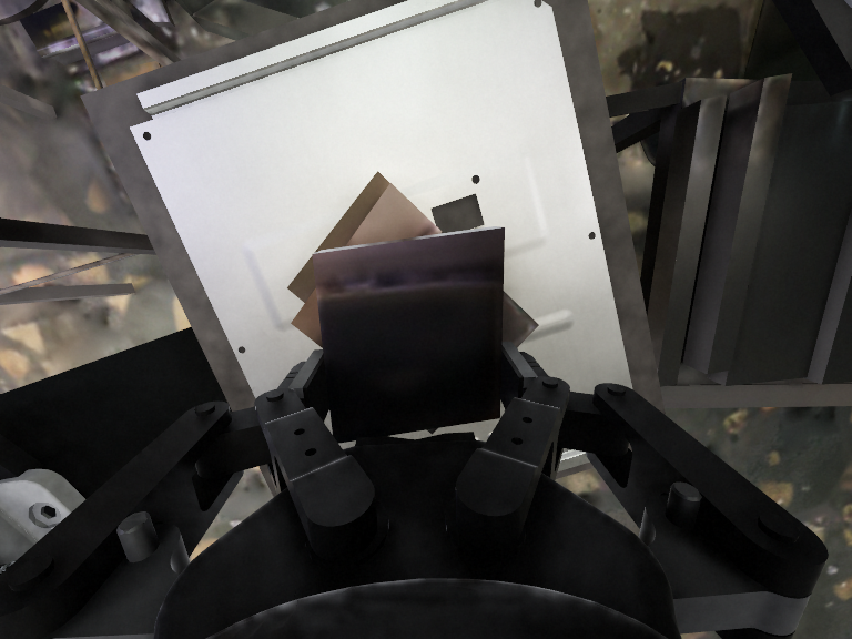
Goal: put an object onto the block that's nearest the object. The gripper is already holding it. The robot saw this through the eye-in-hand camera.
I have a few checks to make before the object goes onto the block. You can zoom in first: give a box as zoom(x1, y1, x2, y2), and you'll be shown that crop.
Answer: zoom(140, 110, 650, 620)
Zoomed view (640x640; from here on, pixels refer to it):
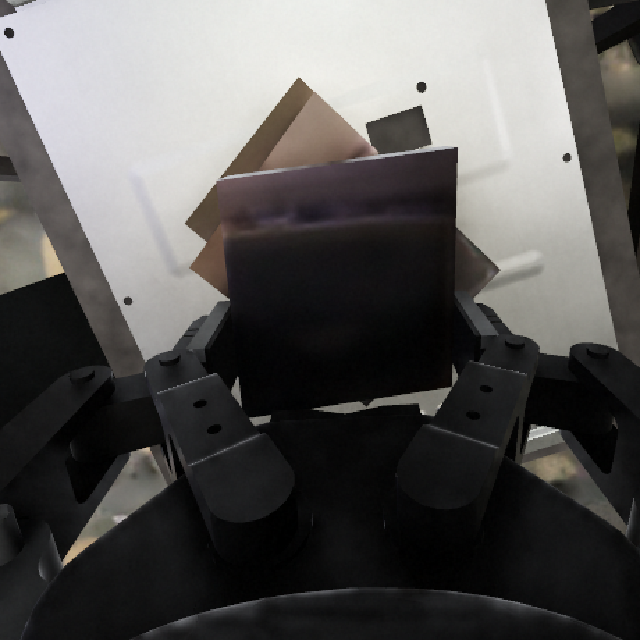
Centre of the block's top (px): (342, 263)

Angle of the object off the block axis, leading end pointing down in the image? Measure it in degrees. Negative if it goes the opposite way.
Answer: -5.0
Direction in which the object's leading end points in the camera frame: [-0.04, -0.29, 0.96]

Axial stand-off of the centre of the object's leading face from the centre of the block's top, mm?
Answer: Can't tell exactly when looking along the axis: about 0 to 7 mm. A look from the side would settle it.
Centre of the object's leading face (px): (341, 278)

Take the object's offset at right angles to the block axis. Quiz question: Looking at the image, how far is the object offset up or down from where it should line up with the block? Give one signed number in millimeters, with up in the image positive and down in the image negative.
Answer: -4.8 mm

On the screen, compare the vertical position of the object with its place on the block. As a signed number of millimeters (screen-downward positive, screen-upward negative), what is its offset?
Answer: +4.8 mm
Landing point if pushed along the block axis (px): (341, 276)
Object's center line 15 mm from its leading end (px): (341, 293)
